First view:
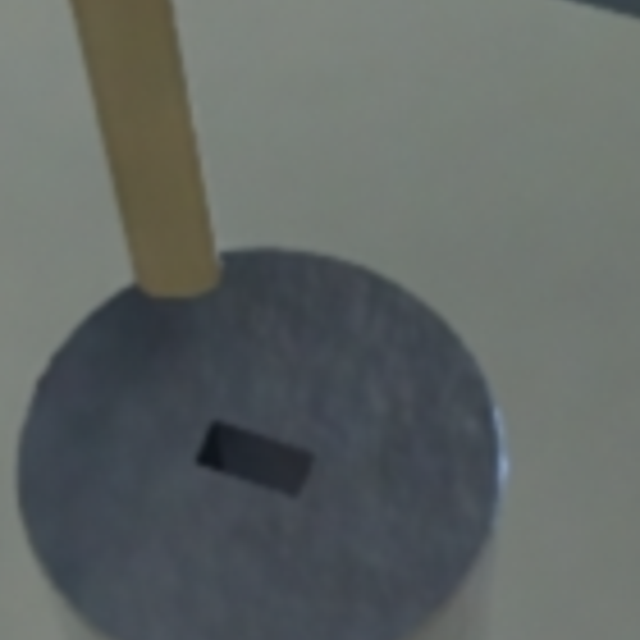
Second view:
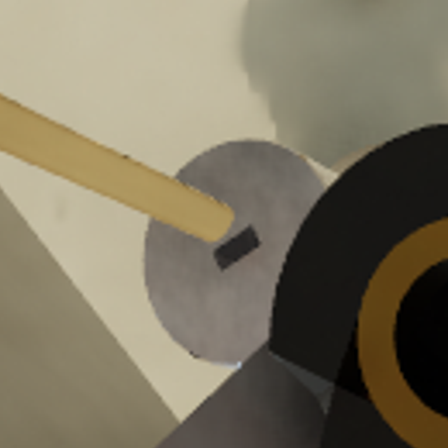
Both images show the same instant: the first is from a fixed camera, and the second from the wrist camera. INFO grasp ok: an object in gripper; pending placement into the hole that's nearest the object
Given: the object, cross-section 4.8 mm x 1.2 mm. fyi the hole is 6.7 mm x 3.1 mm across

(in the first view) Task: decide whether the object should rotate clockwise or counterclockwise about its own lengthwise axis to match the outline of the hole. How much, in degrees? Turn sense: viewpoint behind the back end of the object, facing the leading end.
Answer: Clockwise, 25 degrees
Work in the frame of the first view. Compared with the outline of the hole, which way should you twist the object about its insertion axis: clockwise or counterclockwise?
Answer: Twist it clockwise.
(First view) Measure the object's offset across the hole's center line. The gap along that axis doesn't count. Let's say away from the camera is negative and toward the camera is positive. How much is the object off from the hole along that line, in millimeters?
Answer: -5.4 mm
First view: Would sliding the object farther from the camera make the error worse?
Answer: Yes
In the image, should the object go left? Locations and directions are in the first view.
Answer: No
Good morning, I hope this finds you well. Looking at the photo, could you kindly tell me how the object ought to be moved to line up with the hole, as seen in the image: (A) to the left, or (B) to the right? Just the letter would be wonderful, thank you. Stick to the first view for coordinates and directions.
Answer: B
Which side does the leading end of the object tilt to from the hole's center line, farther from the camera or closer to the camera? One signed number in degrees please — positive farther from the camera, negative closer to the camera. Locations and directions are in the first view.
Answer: -2
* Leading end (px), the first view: [181, 288]
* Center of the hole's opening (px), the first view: [255, 458]
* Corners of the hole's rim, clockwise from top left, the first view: [213, 419], [317, 454], [298, 498], [193, 462]
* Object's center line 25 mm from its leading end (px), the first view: [132, 51]
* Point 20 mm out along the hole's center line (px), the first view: [237, 316]
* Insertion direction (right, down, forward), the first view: [0.23, 0.39, 0.89]
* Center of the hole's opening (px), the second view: [236, 248]
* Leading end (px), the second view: [225, 226]
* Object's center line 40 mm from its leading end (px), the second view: [40, 140]
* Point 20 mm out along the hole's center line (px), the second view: [154, 214]
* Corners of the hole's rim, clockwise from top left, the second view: [211, 251], [251, 224], [261, 244], [221, 272]
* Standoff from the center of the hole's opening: 13.7 mm
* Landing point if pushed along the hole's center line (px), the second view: [278, 249]
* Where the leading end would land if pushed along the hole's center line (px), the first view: [197, 386]
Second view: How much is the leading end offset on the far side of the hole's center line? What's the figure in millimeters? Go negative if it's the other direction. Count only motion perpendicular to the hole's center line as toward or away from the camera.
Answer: -5.8
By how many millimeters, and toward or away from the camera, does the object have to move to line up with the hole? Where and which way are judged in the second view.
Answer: 5.8 mm away from the camera.
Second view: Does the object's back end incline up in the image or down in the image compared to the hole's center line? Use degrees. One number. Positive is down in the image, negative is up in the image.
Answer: -1
